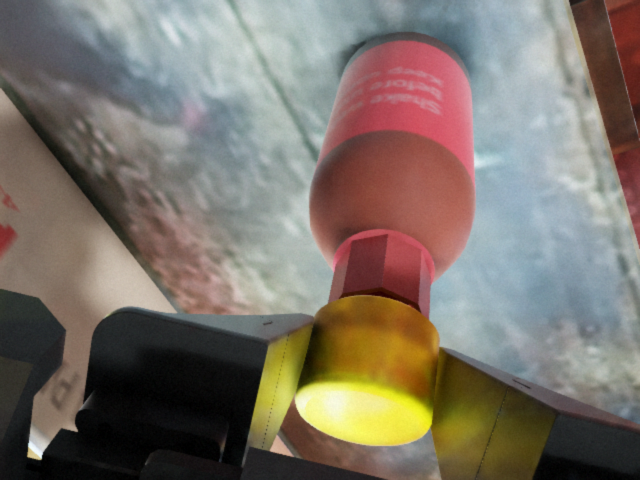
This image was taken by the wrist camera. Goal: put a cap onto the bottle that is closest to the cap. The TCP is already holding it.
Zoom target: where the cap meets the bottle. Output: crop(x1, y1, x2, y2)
crop(270, 230, 520, 480)
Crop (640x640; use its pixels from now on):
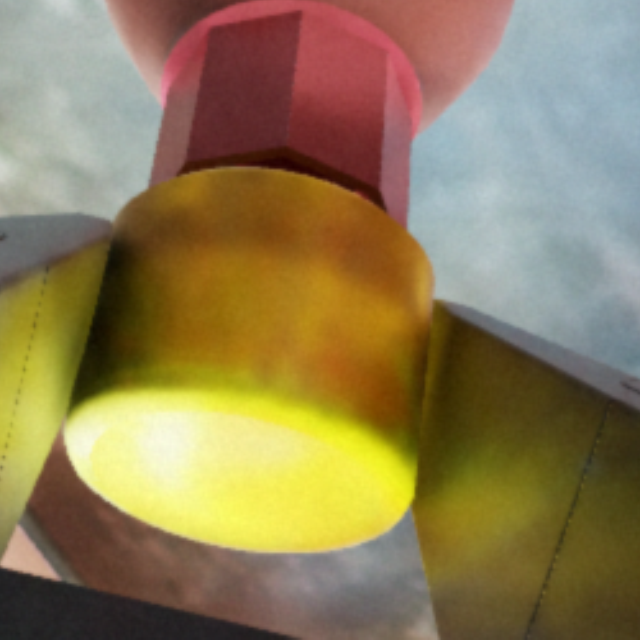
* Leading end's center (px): (272, 251)
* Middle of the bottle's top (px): (272, 244)
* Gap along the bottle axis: 5 mm
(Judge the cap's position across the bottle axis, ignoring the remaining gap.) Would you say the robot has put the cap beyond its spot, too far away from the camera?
No
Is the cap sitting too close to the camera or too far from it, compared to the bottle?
Too close
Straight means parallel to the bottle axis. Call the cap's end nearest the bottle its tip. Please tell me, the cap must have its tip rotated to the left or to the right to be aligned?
To the left.
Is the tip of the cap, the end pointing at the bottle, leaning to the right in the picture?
Yes
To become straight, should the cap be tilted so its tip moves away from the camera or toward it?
It should be tilted so its tip moves away from the camera.
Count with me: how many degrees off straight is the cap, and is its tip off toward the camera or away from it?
12 degrees, toward the camera.
